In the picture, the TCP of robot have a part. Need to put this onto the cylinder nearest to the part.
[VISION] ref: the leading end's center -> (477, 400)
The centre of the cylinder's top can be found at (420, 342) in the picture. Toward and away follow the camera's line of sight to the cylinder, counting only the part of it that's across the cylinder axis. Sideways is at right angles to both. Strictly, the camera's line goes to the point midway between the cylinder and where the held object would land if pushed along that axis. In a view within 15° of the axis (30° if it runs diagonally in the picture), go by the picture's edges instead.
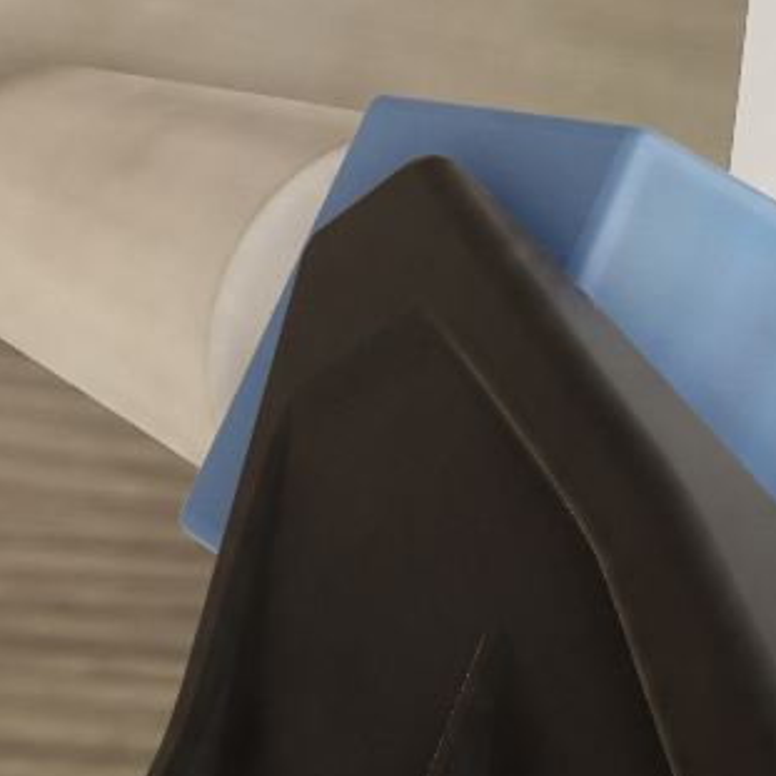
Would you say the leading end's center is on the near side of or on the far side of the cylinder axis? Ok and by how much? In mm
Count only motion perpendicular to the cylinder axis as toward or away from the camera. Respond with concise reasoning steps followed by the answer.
Leading end at (477, 400), cylinder at (420, 342)
Gap along the axis ≈ 17.6 mm
Pushed straight on, it lands at (359, 351)
Its miss has a component of 53.1 px to the near side
Scale that way ≈ 13.27 px/mm
Offset = 53.1 / 13.27 = 4.0 mm
So: Near side, 4.0 mm
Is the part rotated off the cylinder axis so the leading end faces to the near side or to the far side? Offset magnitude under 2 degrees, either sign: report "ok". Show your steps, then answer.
Leading end at (477, 400)
10 mm back along its center line: (562, 433)
If it were straight, that would be at (558, 433)
The difference has a component of 3.4 px to the far side
At about 15.52 px/mm, that's 3.4 / 15.52 = 0.2 mm
Its tail end leans asin(0.2 / 10) = 1° that way, so its leading end points to the near side
So: ok
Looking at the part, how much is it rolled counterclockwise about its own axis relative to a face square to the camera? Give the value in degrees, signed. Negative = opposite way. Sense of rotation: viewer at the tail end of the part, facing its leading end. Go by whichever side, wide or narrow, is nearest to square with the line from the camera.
-4
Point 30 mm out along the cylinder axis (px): (650, 430)
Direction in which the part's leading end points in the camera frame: [-0.45, -0.03, 0.89]
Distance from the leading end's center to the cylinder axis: 4.5 mm
